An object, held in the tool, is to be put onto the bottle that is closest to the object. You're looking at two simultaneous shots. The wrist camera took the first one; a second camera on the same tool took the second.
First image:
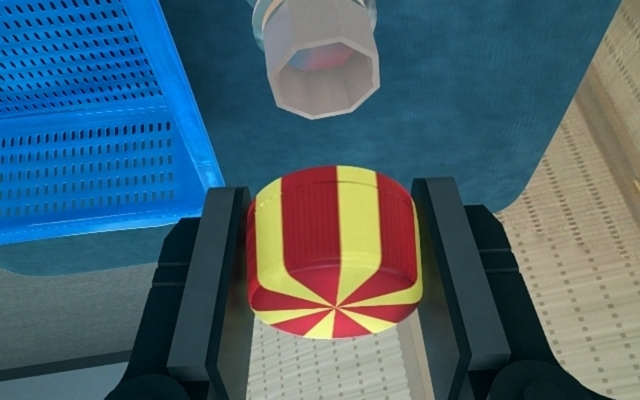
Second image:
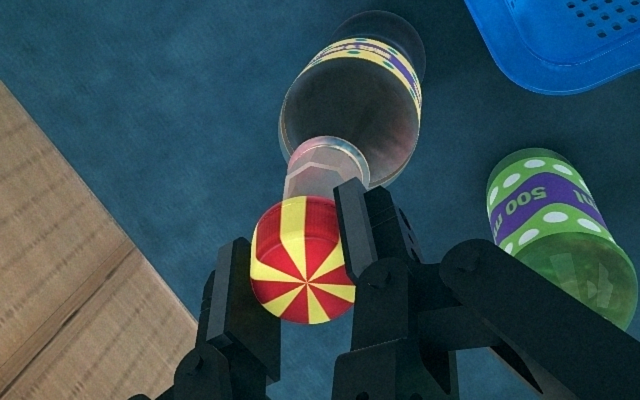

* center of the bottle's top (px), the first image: (325, 81)
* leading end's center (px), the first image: (331, 220)
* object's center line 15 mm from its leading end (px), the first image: (335, 291)
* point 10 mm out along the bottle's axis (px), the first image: (331, 116)
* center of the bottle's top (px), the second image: (319, 197)
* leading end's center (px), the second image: (308, 244)
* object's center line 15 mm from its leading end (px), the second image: (307, 275)
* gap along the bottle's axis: 35.1 mm
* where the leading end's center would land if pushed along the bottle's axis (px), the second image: (328, 193)
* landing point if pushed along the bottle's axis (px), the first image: (309, 83)

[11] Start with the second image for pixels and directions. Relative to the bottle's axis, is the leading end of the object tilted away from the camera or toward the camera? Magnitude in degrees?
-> toward, 1°

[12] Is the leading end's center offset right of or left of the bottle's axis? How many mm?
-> right, 2.4 mm

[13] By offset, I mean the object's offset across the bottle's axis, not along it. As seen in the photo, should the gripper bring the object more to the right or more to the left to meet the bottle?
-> It should bring it more to the left.

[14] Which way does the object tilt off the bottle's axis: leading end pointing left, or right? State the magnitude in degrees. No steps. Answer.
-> left, 10°

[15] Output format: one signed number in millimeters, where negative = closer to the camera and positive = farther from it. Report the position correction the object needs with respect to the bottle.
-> 2.6

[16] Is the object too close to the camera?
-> Yes.
